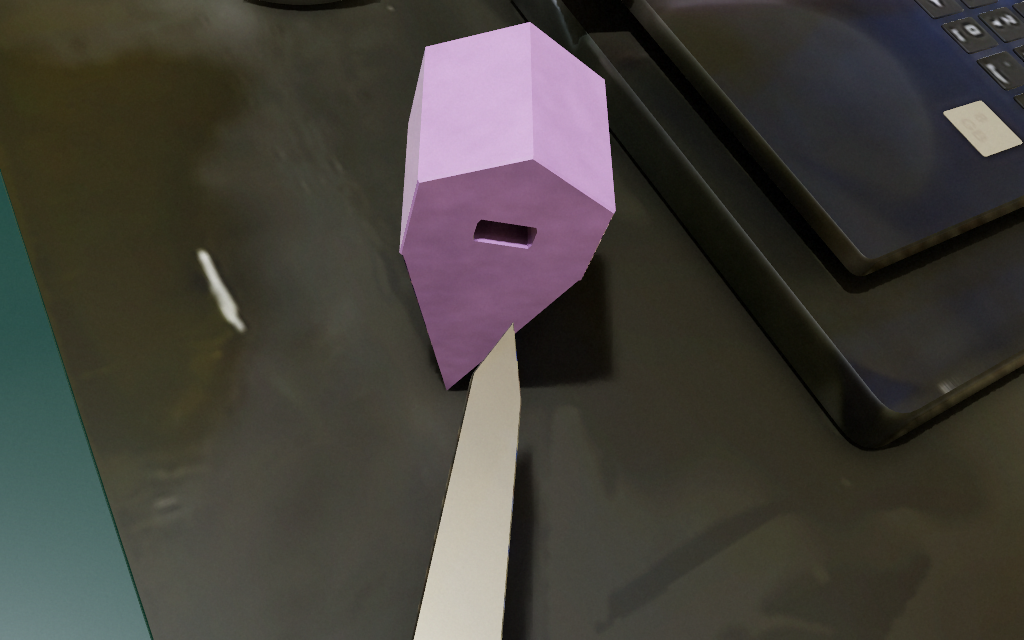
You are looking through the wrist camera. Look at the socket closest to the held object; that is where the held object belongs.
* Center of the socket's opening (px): (504, 234)
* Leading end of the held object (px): (511, 325)
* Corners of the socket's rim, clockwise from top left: (478, 219), (538, 228), (530, 249), (471, 240)
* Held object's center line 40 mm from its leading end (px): (463, 522)
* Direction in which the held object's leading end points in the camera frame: [0.20, -0.80, 0.57]
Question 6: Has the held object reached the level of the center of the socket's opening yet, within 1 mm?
No
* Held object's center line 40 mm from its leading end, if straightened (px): (513, 528)
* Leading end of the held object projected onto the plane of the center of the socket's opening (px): (510, 246)
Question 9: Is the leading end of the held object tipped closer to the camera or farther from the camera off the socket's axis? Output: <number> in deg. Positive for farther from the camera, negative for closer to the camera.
0.7
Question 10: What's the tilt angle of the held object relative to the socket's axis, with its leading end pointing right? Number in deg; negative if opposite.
11.8
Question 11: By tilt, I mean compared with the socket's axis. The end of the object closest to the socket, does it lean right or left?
It leans right.
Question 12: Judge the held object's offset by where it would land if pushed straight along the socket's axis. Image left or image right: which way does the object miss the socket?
Image right
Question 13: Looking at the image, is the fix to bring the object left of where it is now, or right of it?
The fix is to bring it left.
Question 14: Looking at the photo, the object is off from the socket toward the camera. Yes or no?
No
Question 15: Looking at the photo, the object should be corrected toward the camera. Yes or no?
Yes
